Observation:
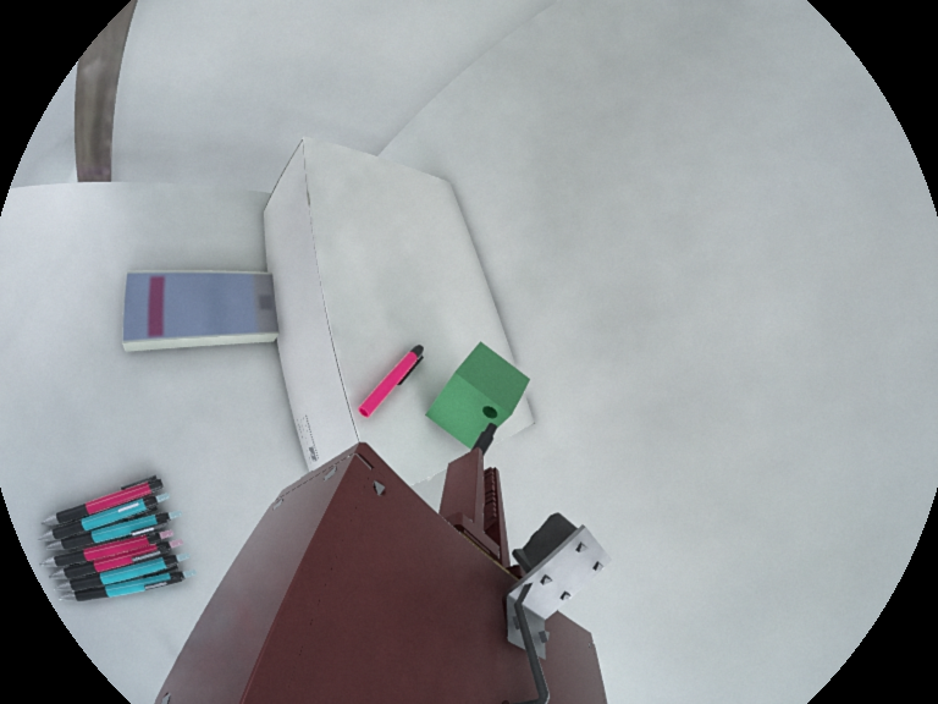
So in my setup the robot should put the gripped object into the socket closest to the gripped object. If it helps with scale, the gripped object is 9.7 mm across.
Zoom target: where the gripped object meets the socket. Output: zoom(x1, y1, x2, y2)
zoom(440, 360, 570, 490)
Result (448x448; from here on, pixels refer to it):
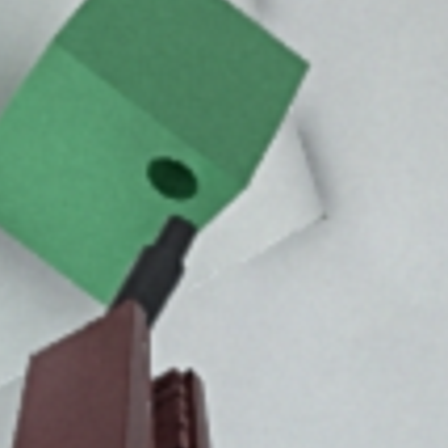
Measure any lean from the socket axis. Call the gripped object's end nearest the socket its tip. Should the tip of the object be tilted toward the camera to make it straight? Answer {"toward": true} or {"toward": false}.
{"toward": false}
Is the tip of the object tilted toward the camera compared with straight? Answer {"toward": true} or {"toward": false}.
{"toward": true}
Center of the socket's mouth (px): (172, 179)
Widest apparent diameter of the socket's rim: 57 px
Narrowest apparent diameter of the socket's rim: 39 px
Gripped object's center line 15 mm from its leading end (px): (148, 285)
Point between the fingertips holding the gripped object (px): (116, 373)
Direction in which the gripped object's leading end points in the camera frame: [0.46, -0.60, 0.66]
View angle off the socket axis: 48 degrees
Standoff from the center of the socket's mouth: 0.92 cm
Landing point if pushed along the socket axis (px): (199, 196)
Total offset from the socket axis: 0.65 cm
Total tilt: 8 degrees
